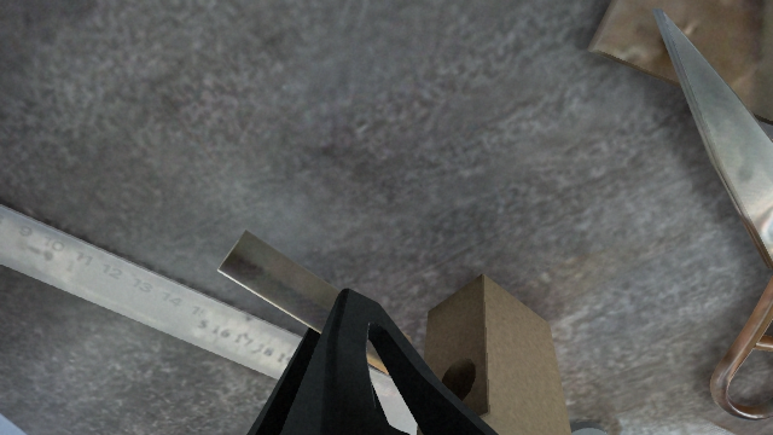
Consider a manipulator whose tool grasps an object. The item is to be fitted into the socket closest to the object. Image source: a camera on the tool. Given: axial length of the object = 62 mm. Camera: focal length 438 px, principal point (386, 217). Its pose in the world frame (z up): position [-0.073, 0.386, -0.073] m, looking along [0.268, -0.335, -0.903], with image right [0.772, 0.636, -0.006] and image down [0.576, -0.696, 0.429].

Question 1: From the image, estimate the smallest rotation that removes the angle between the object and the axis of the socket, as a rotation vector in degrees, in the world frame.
[0, -1, -1]
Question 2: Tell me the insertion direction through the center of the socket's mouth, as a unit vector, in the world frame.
[1.00, 0.00, 0.00]
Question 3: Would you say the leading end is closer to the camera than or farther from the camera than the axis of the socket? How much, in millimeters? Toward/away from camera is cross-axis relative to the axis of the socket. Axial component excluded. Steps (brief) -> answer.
Leading end at (398, 354), socket at (456, 381)
Gap along the axis ≈ 17.8 mm
Pushed straight in, it lands at (438, 381)
Its miss has a component of 16.3 px farther from the camera
Scale that way ≈ 1.76 px/mm
Offset = 16.3 / 1.76 = 9.3 mm
Answer: 9.3 mm farther
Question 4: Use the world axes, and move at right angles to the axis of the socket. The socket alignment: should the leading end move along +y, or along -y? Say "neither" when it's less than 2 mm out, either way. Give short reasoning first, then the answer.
Move down in the image ≈ -2.9 mm, along [0.00, -0.83, 0.56]
Move farther from the camera ≈ -9.2 mm, along [0.00, -0.56, -0.83]
y: -2.9 × -0.83 + -9.2 × -0.56 = 7.6 mm
Answer: +y
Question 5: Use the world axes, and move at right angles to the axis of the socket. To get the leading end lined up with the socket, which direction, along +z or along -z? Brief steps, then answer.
Move down in the image ≈ -2.9 mm, along [0.00, -0.83, 0.56]
Move farther from the camera ≈ -9.2 mm, along [0.00, -0.56, -0.83]
z: -2.9 × 0.56 + -9.2 × -0.83 = 6.0 mm
Answer: +z
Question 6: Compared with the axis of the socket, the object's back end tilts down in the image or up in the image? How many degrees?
1° down
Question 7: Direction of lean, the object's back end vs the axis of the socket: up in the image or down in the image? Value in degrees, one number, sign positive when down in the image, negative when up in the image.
1
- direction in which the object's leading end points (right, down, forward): [0.78, 0.57, 0.27]
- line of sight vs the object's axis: 63°
